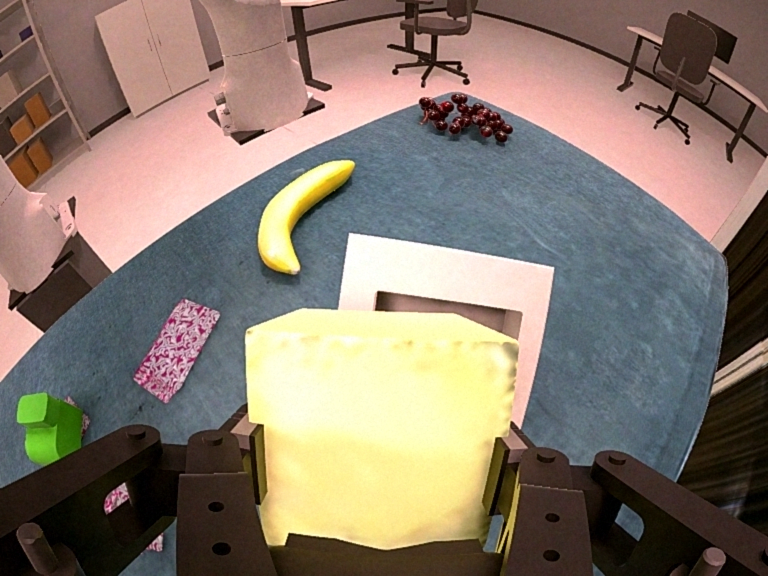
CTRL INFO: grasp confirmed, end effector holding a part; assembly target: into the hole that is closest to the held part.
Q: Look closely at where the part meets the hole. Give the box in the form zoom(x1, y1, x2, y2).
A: zoom(200, 156, 620, 576)
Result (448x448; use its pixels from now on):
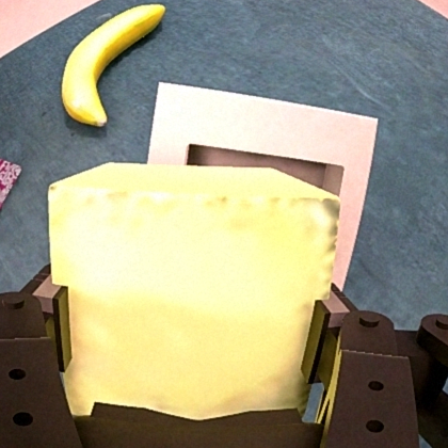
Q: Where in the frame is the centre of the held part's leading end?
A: (187, 246)
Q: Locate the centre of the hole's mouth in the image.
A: (255, 233)
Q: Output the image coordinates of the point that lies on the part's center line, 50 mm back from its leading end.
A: (187, 297)
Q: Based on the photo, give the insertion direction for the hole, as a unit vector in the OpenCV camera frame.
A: [0.03, -0.05, 1.00]
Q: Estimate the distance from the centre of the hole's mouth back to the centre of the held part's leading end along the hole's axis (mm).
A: 8.7 mm
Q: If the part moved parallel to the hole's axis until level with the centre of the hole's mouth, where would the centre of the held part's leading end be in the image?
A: (188, 240)
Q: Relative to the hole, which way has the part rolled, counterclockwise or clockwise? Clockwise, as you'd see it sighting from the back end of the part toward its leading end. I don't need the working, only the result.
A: counterclockwise
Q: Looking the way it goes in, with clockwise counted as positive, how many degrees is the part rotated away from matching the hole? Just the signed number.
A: -6
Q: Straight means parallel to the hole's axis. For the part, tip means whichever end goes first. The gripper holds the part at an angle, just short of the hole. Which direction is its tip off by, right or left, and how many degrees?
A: Left, 3 degrees
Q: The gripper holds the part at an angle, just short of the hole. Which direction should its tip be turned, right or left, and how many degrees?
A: Right, 3 degrees
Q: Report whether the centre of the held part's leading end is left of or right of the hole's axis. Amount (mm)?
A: left, 30.2 mm
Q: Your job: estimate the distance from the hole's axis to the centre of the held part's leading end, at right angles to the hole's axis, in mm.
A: 30.2 mm
